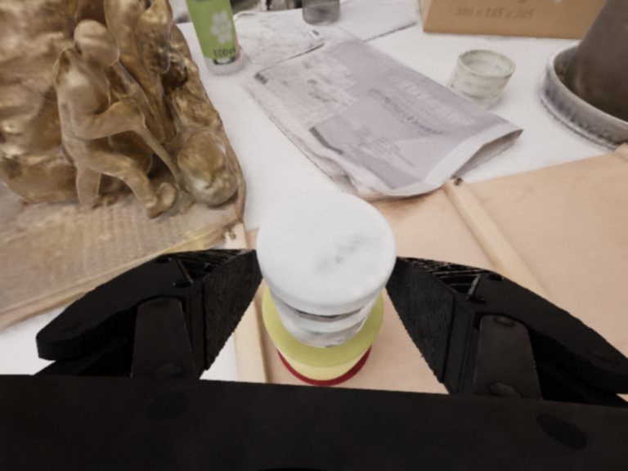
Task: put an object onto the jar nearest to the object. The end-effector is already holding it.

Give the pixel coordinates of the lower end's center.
(325, 251)
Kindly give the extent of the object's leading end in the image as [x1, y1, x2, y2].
[258, 204, 391, 315]
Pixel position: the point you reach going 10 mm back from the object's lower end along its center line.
(326, 238)
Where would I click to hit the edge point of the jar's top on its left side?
(270, 259)
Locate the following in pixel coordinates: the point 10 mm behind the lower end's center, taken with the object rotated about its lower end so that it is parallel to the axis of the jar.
(326, 240)
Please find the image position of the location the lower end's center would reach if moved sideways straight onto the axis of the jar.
(325, 253)
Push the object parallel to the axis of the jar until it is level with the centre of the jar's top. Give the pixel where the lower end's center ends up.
(324, 261)
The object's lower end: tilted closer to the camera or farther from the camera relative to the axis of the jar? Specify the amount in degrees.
6° closer
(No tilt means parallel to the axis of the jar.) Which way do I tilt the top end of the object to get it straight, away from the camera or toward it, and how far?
Toward the camera, 6 degrees
